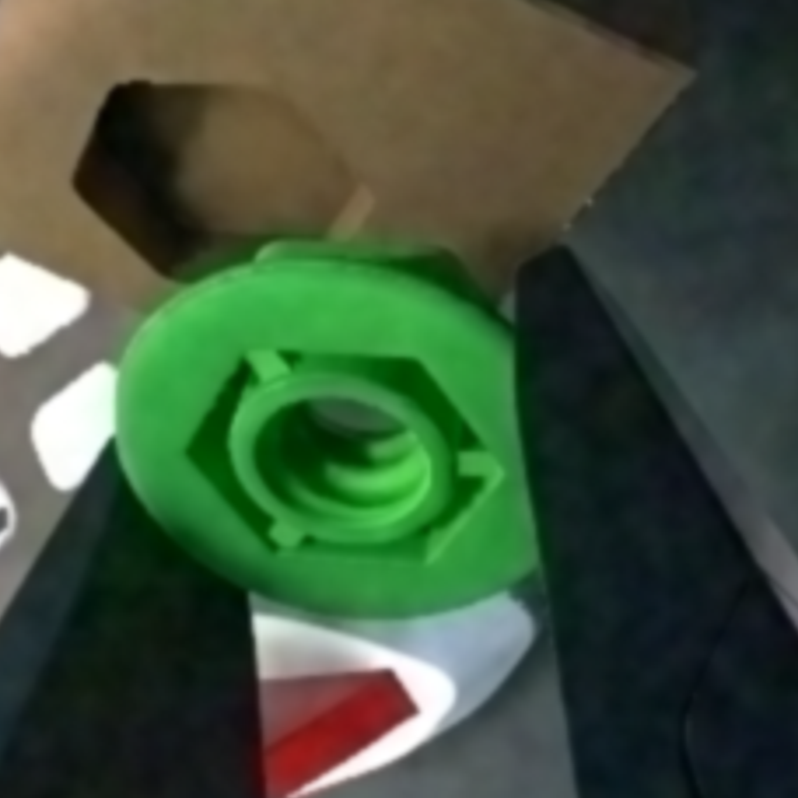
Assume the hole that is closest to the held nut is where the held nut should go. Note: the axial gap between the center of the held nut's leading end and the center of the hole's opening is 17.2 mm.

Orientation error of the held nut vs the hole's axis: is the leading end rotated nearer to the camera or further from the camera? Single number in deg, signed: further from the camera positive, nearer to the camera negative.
14

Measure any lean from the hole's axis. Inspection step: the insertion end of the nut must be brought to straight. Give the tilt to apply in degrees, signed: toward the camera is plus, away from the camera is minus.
14°

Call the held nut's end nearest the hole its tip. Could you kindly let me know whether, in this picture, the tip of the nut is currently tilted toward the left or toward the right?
The tip is tilted toward the right.

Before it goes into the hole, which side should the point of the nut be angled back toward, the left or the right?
It should be angled back toward the left.

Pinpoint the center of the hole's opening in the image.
(217, 193)

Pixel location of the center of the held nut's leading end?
(367, 367)

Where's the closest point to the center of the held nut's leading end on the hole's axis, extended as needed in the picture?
(171, 337)

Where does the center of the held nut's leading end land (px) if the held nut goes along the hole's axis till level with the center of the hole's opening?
(392, 217)

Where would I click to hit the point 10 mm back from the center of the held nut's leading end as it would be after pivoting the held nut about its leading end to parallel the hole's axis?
(350, 471)

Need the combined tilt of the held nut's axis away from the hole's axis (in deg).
15 degrees
